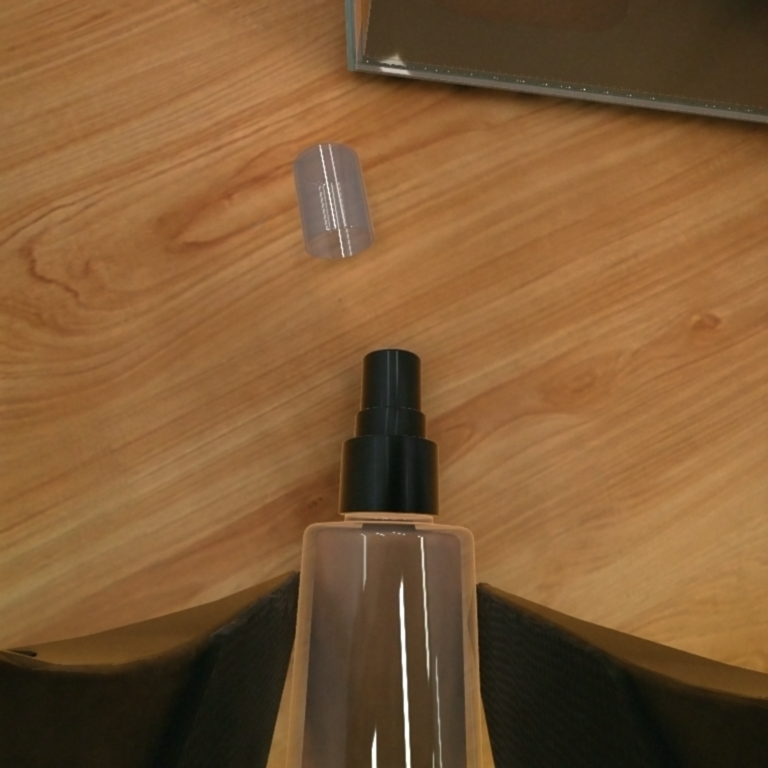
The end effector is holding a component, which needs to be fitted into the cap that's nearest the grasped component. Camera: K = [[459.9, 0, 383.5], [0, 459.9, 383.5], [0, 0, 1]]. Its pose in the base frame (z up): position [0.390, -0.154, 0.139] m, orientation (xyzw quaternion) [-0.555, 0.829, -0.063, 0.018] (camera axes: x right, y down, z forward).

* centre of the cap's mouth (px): (339, 244)
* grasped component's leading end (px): (392, 359)
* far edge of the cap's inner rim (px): (343, 257)
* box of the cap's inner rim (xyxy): [307, 228, 372, 258]
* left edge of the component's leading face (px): (362, 358)
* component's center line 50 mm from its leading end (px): (387, 576)
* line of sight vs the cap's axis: 66 degrees
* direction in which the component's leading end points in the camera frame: [0.02, -0.94, 0.33]
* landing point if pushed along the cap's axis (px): (368, 227)
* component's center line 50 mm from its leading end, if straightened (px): (429, 564)
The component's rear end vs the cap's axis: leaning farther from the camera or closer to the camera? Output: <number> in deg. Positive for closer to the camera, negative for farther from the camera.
13
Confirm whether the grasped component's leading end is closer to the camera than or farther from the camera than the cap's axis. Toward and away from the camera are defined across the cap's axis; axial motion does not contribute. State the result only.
closer
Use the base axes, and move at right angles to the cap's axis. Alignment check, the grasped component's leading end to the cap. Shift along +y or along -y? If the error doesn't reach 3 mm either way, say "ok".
+y
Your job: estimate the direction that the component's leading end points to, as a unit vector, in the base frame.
[0.89, -0.41, -0.21]
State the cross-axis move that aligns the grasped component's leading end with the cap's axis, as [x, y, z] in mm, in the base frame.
[1.7, 7.5, -7.4]
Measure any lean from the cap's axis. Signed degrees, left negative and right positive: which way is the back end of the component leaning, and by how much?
-11°
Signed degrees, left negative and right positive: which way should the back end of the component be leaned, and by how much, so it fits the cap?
+11°
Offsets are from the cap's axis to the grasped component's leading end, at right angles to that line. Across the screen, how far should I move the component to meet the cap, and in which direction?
8.1 mm to the left
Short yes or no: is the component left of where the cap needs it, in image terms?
No
